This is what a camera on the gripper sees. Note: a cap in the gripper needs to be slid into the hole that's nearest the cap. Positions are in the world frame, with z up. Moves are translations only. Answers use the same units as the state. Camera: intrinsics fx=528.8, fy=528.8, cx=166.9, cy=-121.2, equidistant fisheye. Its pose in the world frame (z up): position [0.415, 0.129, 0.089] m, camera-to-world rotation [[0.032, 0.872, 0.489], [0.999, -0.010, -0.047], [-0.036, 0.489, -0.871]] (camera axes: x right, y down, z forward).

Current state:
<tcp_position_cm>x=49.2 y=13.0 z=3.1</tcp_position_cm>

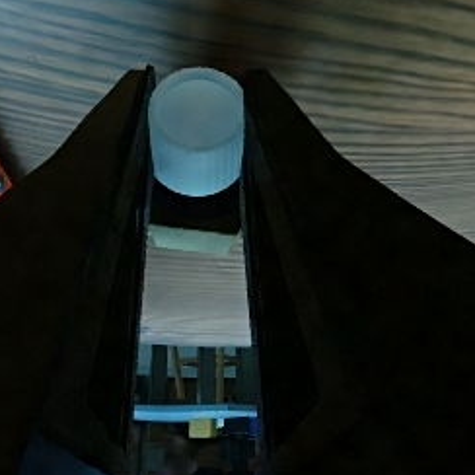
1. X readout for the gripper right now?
49.2
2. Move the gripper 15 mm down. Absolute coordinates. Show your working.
Now at x=49.2 y=13.0 z=3.1
Move by x=0.0 y=0.0 z=-1.5
x: 49.2 + 0.0 = 49.2
y: 13.0 + 0.0 = 13.0
z: 3.1 - 1.5 = 1.6
=> x=49.2 y=13.0 z=1.6
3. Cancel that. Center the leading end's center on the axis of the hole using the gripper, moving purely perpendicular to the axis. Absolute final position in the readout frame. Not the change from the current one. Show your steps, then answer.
Now at x=49.2 y=13.0 z=3.1
Move by x=0.0 y=0.1 z=0.0
x: 49.2 + 0.0 = 49.2
y: 13.0 + 0.1 = 13.1
z: 3.1 + 0.0 = 3.1
=> x=49.2 y=13.1 z=3.1
